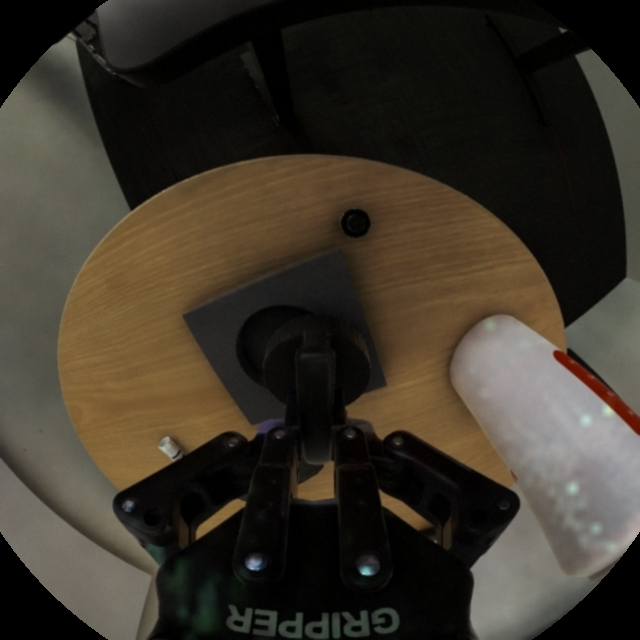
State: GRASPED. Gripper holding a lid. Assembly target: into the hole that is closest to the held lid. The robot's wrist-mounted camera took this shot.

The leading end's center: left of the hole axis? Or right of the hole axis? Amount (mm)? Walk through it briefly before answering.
Leading end at (316, 357), hole at (284, 353)
Gap along the axis ≈ 7.7 mm
Pushed straight in, it lands at (316, 351)
Its miss has a component of 31.5 px right
Scale that way ≈ 1.41 px/mm
Offset = 31.5 / 1.41 = 22.3 mm
Final answer: Right, 22.3 mm

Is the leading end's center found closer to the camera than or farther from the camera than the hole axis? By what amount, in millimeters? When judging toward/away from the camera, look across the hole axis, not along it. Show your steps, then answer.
Leading end at (316, 357), hole at (284, 353)
Gap along the axis ≈ 7.7 mm
Pushed straight in, it lands at (316, 351)
Its miss has a component of 4.3 px closer to the camera
Scale that way ≈ 1.22 px/mm
Offset = 4.3 / 1.22 = 3.5 mm
Final answer: Closer, 3.5 mm

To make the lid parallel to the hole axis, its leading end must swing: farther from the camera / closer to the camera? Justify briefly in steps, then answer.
Leading end at (316, 357)
50 mm back along its center line: (316, 414)
If it were straight, that would be at (317, 405)
The difference has a component of 9.3 px farther from the camera
At about 1.38 px/mm, that's 9.3 / 1.38 = 6.7 mm
Its tail end leans asin(6.7 / 50) = 8° that way, so its leading end points closer to the camera
Final answer: Farther

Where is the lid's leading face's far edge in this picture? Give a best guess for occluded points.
(311, 392)

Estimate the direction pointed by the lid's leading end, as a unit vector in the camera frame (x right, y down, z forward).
[-0.01, -0.50, 0.86]

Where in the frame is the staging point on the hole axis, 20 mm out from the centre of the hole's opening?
(281, 368)
